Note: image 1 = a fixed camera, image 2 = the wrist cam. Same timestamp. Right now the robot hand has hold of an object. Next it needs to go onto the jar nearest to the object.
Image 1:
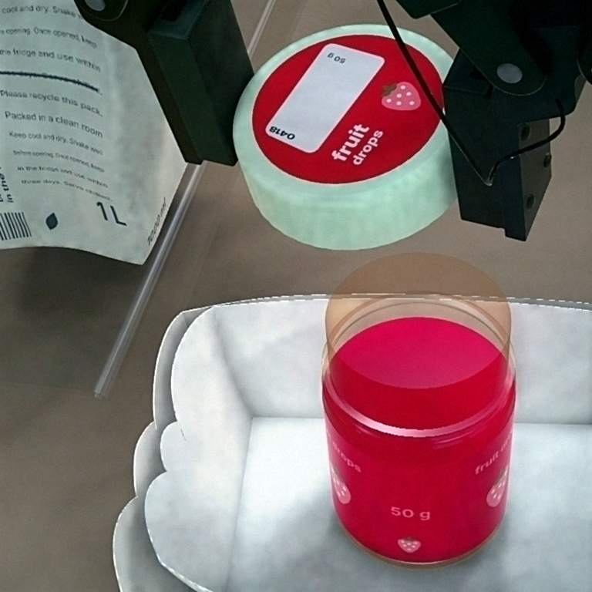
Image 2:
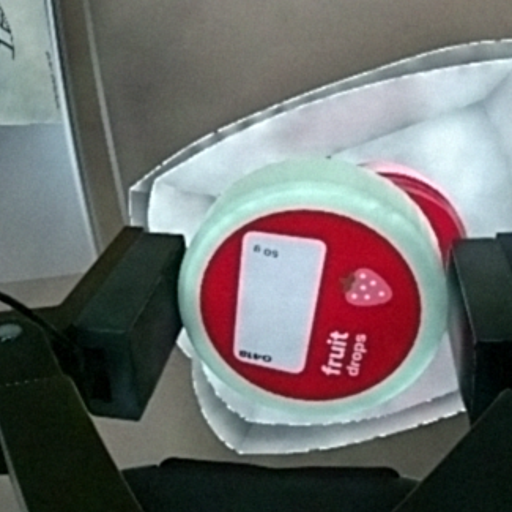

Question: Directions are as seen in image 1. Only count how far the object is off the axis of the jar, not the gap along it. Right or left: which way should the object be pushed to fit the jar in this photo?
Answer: It should be pushed to the right.
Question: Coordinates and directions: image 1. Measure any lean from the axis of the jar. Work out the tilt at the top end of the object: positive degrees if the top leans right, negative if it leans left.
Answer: -7°
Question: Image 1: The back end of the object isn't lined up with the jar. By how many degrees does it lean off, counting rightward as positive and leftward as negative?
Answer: -7°
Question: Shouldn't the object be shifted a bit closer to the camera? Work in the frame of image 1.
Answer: Yes
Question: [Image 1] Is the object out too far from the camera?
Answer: Yes
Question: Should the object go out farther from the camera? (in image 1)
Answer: No
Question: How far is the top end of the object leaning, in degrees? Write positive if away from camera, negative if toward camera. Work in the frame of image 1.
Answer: -11°
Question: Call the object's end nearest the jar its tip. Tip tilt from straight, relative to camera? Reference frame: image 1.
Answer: 11° away from the camera.
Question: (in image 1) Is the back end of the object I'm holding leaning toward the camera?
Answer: Yes.
